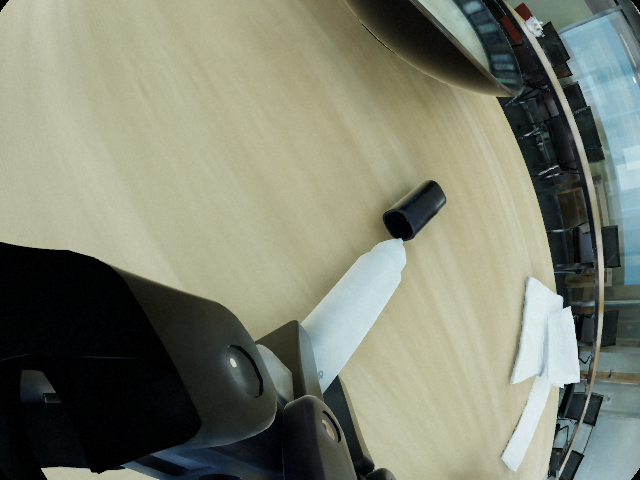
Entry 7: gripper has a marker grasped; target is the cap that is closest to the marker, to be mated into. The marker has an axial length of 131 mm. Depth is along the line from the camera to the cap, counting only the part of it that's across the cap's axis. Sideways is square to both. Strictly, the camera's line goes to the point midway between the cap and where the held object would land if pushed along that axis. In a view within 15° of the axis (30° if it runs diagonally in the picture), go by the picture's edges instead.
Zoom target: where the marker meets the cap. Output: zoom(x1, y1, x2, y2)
zoom(340, 170, 450, 280)
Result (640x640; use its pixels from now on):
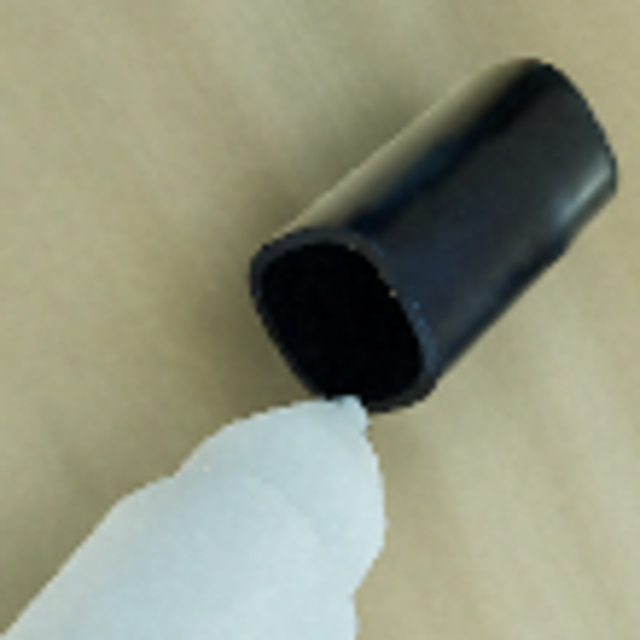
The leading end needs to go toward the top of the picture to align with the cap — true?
Yes
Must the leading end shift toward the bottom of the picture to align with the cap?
No
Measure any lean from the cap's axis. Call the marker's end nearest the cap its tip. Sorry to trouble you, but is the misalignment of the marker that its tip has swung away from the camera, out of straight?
Yes
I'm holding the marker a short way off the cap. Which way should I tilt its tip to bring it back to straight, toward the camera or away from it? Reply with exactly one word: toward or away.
toward
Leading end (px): (351, 409)
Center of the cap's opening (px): (339, 324)
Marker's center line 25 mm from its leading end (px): (229, 580)
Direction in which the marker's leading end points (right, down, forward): [0.57, -0.49, 0.66]
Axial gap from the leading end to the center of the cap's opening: 3.5 mm
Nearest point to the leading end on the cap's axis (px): (315, 346)
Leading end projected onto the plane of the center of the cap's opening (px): (374, 386)
